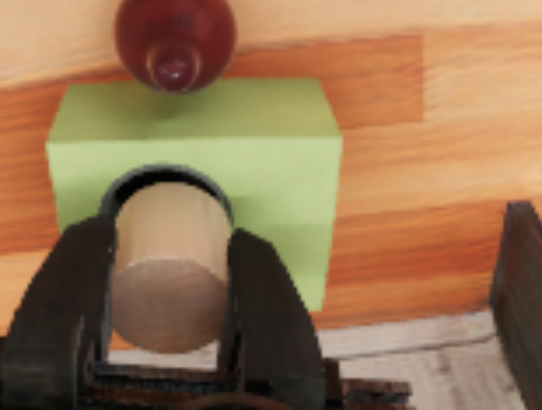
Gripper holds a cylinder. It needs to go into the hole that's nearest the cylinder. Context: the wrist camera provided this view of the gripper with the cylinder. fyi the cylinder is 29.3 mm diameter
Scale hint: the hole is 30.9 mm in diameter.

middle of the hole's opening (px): [165, 222]
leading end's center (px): [172, 230]
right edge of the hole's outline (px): [225, 226]
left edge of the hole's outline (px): [105, 218]
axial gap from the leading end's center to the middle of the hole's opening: 0.9 mm
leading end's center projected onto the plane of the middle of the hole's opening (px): [172, 228]
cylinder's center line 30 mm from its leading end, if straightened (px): [167, 309]
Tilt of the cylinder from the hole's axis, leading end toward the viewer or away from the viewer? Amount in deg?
0°
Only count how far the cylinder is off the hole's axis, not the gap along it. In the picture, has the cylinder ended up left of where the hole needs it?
No
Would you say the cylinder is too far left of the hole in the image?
No
